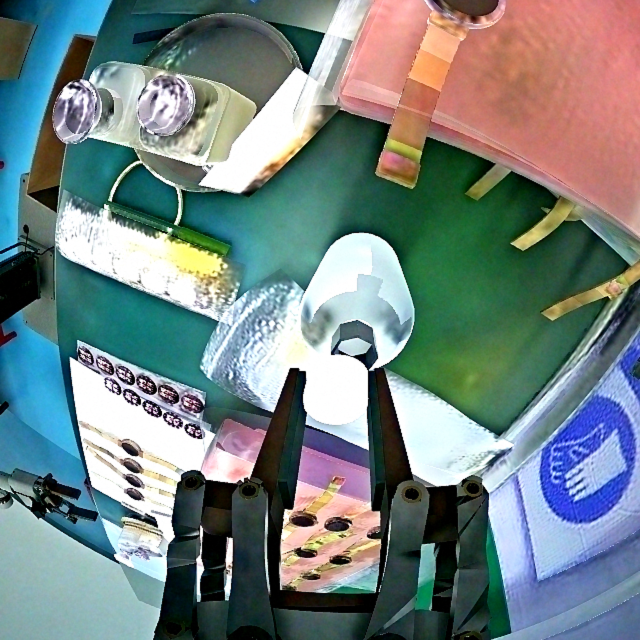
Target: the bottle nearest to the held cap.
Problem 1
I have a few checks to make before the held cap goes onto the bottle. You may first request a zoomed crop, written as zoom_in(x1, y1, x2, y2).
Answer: zoom_in(270, 330, 390, 450)
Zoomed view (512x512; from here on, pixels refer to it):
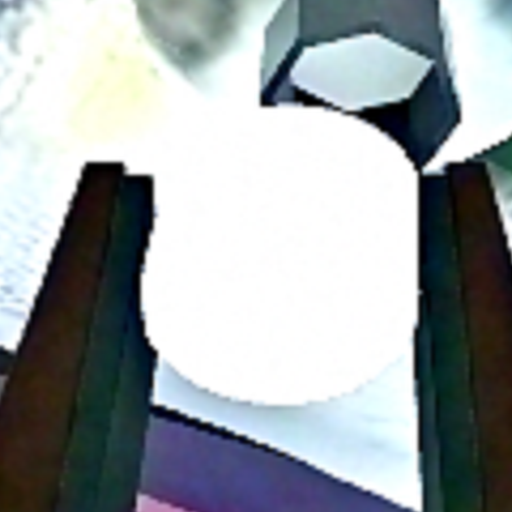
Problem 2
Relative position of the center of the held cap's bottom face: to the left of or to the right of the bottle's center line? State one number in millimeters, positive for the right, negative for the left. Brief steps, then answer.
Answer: Leading end at (291, 202), bottle at (362, 108)
Gap along the axis ≈ 12.5 mm
Pushed straight on, it lands at (295, 136)
Its miss has a component of 66.3 px to the left
Scale that way ≈ 8.69 px/mm
Offset = 66.3 / 8.69 = 7.6 mm
Final answer: -7.6
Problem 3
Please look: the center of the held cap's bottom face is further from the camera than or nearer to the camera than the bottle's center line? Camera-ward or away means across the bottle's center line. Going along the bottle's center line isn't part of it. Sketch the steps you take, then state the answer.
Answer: Leading end at (291, 202), bottle at (362, 108)
Gap along the axis ≈ 12.5 mm
Pushed straight on, it lands at (295, 136)
Its miss has a component of 28.6 px further from the camera
Scale that way ≈ 7.13 px/mm
Offset = 28.6 / 7.13 = 4.0 mm
Final answer: further
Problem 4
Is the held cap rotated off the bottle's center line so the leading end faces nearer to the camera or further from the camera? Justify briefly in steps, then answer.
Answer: If it were straight, the held cap would be seen about 38° from end-on
It's seen about 45° from end-on
Its tail end leans 45 - 38 = 7° further from the camera, so its leading end points nearer to the camera
Final answer: nearer
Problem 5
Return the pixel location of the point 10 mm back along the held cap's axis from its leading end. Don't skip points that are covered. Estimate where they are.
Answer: (288, 270)
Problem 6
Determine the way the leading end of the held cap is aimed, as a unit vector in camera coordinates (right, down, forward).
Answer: [0.07, -0.57, 0.82]
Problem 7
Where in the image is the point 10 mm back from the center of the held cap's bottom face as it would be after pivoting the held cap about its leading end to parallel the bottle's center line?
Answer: (288, 262)
